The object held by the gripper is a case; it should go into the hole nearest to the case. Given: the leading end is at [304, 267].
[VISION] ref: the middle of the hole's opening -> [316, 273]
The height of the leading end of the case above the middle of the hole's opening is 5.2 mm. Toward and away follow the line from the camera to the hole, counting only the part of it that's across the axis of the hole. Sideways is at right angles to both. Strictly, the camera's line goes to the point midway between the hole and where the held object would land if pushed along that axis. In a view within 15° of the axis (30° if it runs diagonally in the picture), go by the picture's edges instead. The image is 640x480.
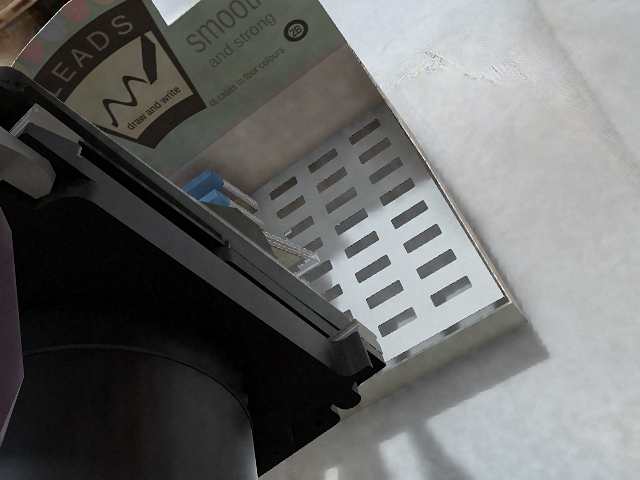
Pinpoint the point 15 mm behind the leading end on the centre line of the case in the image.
[287, 261]

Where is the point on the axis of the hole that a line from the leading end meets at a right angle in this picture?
[310, 269]

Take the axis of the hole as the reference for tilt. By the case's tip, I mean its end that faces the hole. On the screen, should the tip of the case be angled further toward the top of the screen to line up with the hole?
No

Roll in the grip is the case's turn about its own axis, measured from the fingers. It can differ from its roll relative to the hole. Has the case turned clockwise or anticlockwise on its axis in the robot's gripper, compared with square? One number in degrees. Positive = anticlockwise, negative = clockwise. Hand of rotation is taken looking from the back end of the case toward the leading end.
-7

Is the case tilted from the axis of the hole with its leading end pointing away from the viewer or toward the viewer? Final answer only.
away

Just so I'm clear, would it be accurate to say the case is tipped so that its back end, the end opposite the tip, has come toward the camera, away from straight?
Yes

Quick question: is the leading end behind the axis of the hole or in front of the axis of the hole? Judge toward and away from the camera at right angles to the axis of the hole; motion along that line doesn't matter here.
behind

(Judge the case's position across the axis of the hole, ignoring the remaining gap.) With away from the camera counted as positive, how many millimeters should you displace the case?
-4 mm

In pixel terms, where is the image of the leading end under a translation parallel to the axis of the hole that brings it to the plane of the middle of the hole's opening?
[310, 270]
